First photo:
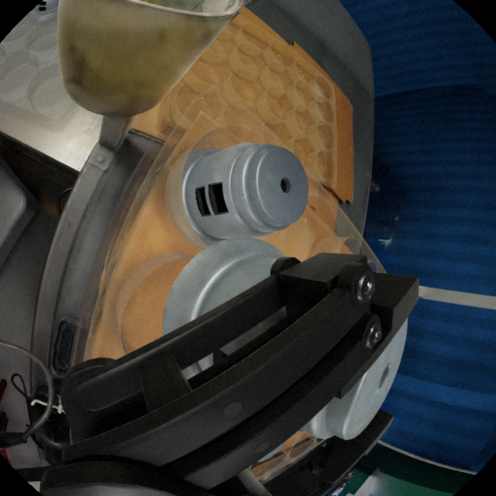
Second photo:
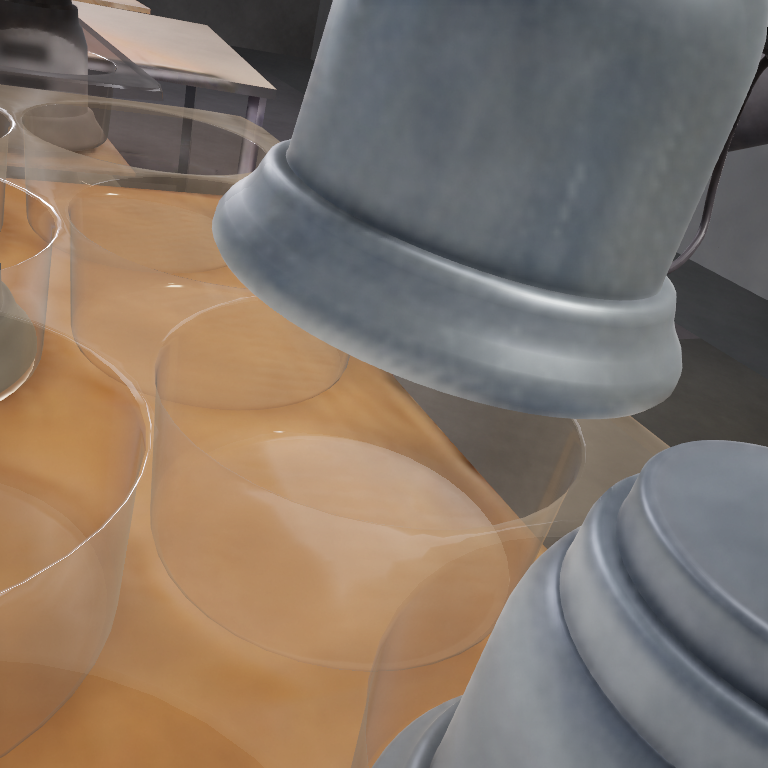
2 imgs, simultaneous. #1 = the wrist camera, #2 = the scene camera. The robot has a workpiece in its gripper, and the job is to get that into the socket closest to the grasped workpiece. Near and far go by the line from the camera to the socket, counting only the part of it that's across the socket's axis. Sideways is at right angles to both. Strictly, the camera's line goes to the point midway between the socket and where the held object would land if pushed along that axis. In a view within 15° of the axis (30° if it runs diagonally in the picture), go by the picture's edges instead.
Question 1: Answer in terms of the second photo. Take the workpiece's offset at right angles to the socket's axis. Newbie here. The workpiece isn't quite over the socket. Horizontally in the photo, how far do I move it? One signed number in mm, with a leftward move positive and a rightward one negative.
+9 mm

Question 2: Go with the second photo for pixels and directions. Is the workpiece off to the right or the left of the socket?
It's off to the right.

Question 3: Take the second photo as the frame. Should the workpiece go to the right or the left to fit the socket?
It should go to the left.

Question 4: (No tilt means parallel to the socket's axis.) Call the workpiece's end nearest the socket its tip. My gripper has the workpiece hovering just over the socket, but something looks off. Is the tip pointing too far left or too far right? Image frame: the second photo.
Too far left.

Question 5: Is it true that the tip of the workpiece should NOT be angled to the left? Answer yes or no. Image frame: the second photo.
yes

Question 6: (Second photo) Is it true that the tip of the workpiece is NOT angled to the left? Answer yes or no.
no

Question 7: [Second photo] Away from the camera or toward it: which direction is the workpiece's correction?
Away from the camera.

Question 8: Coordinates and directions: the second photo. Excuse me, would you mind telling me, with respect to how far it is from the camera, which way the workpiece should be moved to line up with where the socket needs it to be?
Farther from the camera
